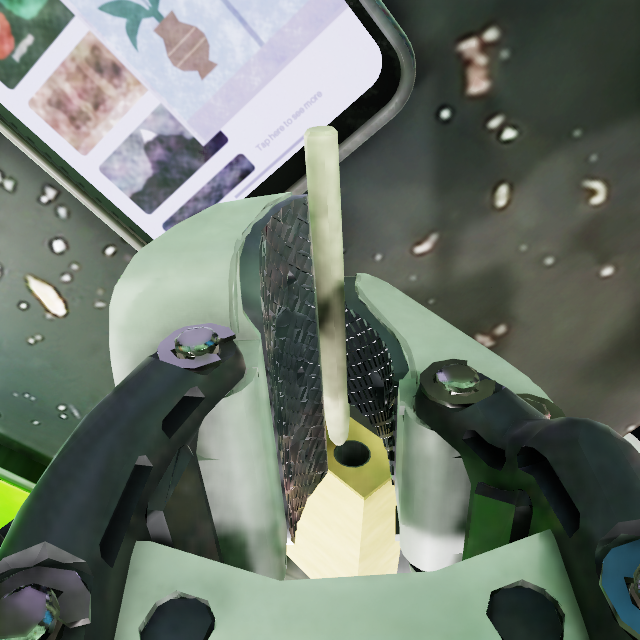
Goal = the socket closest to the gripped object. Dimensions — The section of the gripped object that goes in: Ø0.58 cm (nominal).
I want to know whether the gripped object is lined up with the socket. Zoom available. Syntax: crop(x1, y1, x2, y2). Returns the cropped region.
crop(230, 320, 420, 510)
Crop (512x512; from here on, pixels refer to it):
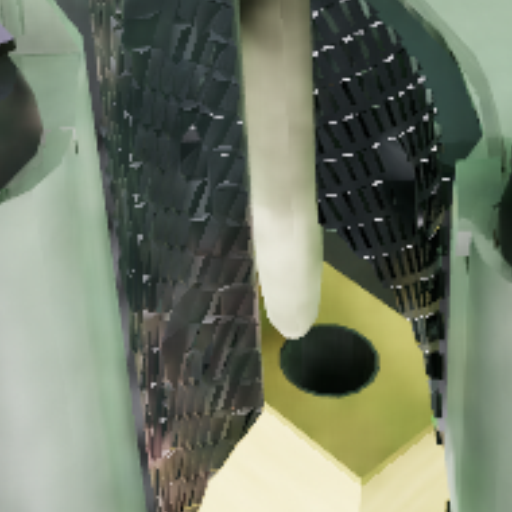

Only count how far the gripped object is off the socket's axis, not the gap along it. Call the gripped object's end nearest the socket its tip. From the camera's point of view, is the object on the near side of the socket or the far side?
The far side.

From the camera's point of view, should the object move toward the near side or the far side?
Toward the near side.

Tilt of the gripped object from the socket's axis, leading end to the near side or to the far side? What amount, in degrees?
2° to the near side

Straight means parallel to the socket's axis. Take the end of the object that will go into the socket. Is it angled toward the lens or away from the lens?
Toward the lens

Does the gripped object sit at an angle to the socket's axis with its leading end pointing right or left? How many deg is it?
5° right

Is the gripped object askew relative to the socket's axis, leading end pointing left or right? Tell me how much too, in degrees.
5° right

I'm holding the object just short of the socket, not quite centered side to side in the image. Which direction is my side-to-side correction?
Rightward.

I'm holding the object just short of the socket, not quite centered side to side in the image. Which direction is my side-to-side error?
Leftward.

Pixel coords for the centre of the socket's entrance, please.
(329, 359)

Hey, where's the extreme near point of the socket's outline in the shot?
(327, 394)

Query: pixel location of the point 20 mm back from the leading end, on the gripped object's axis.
(282, 143)

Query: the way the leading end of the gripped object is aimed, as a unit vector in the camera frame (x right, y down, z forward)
[0.06, 0.86, 0.51]

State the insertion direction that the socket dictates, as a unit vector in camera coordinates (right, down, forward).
[-0.02, 0.84, 0.54]

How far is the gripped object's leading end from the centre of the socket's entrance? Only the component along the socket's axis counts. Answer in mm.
1.9 mm

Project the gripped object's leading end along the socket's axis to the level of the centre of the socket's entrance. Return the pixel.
(293, 346)

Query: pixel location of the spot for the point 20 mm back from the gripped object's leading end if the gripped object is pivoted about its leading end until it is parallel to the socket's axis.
(302, 149)

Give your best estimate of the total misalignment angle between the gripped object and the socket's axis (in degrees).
5
